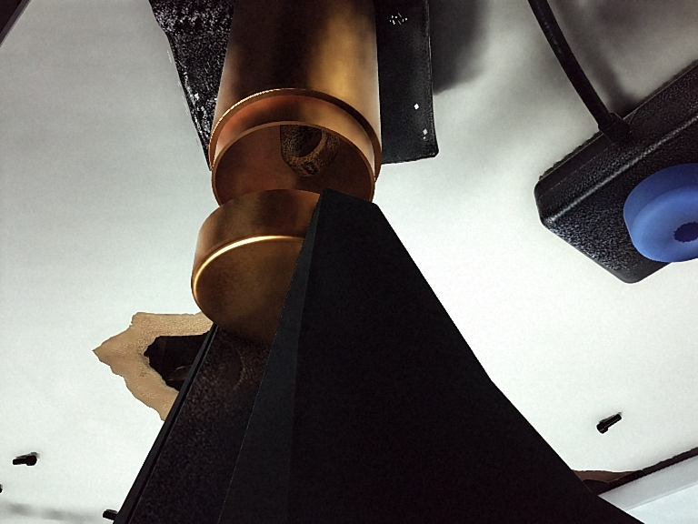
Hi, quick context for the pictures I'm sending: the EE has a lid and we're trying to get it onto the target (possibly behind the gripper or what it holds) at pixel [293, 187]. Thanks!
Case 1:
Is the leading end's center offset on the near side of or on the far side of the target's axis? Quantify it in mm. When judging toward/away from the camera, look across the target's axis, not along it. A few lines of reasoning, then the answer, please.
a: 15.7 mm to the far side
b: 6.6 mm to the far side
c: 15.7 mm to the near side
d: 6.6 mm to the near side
Leading end at [288, 251], target at [293, 187]
Gap along the axis ≈ 10.2 mm
Pushed straight on, it lands at [291, 212]
Its miss has a component of 25.6 px to the far side
Scale that way ≈ 3.87 px/mm
Offset = 25.6 / 3.87 = 6.6 mm
So: b
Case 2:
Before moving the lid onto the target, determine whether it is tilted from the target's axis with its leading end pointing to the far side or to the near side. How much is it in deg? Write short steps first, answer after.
Leading end at [288, 251]
10 mm back along its center line: [286, 295]
If it were straight, that would be at [286, 293]
The difference has a component of 2.5 px to the far side
At about 3.67 px/mm, that's 2.5 / 3.67 = 0.7 mm
Its rear end leans asin(0.7 / 10) = 4° that way, so its leading end points to the near side
So: 4° to the near side
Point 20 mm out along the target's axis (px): [288, 267]
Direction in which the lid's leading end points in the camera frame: [0.00, -0.78, 0.62]
